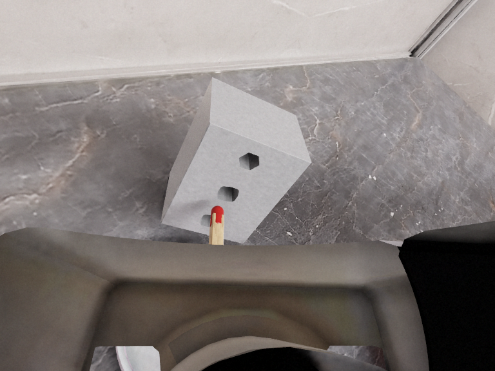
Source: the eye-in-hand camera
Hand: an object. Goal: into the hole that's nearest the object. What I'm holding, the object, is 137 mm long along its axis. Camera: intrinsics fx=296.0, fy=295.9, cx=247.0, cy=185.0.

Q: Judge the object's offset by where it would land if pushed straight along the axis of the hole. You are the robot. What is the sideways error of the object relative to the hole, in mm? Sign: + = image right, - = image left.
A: -5.9 mm
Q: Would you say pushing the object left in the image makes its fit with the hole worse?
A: Yes
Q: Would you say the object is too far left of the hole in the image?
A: Yes
